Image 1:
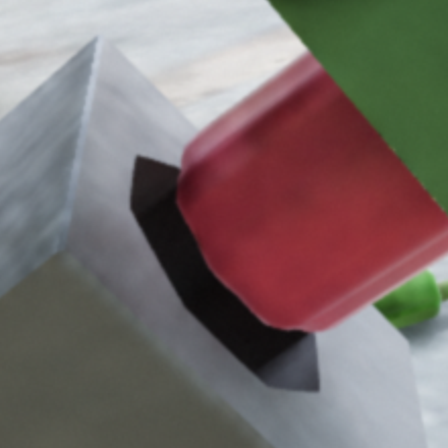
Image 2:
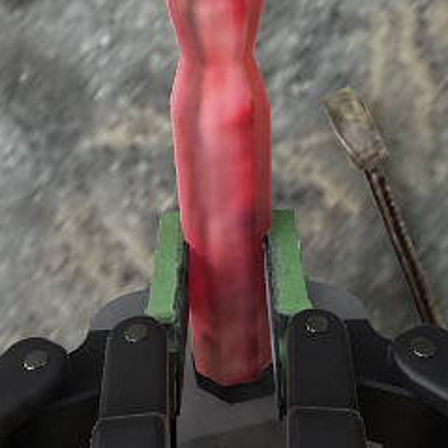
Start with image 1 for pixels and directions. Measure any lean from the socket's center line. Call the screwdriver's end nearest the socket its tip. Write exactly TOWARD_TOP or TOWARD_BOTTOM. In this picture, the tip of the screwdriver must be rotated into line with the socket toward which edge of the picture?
TOWARD_BOTTOM
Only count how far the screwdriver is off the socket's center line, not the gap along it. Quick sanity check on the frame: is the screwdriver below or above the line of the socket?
Above
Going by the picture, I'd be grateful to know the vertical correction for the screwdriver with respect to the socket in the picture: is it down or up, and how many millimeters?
Down, 1 mm
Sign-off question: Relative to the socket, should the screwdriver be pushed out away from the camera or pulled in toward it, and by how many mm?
In toward the camera, 2 mm
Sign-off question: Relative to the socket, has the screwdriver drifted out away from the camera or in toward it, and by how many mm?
Out away from the camera, 2 mm
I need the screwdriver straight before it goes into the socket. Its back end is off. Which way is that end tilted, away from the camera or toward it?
Toward the camera.
